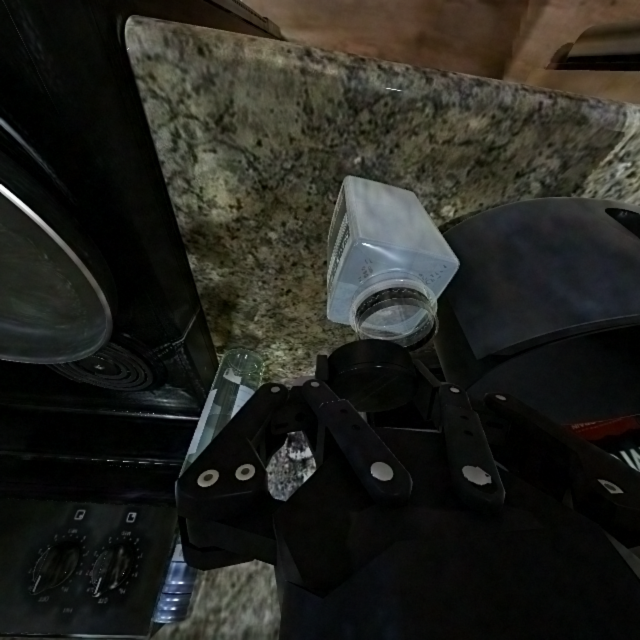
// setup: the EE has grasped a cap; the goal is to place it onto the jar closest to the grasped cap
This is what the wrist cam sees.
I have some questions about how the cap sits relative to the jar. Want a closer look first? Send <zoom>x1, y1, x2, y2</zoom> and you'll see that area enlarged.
<zoom>270, 230, 510, 470</zoom>
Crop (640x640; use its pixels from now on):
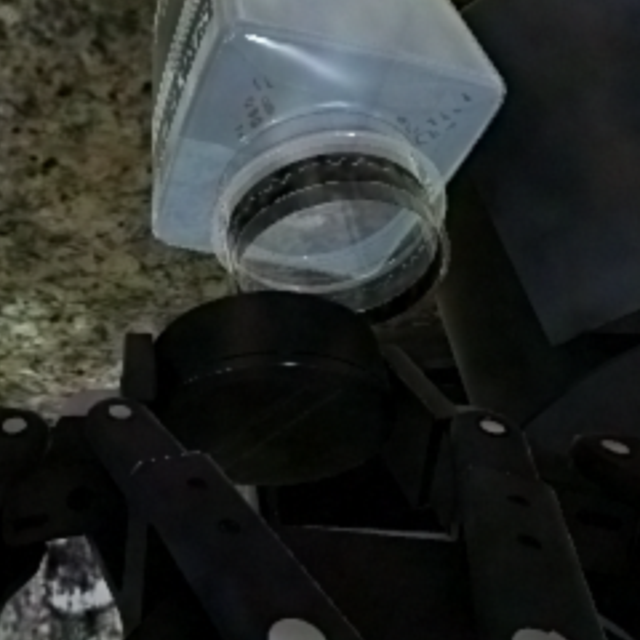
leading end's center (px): [261, 361]
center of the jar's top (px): [337, 274]
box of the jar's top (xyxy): [230, 194, 450, 337]
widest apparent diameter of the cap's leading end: 230 px
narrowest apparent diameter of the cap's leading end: 129 px
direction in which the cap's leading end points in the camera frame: [0.03, -0.71, 0.70]
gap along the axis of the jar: 8.7 mm
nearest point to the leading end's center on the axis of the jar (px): [344, 304]
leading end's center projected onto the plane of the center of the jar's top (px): [257, 332]
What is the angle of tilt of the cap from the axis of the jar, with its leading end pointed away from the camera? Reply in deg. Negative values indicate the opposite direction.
0
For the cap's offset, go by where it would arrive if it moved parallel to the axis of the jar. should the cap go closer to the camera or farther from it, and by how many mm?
closer to the camera, 17.6 mm
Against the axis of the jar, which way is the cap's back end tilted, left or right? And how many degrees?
0°
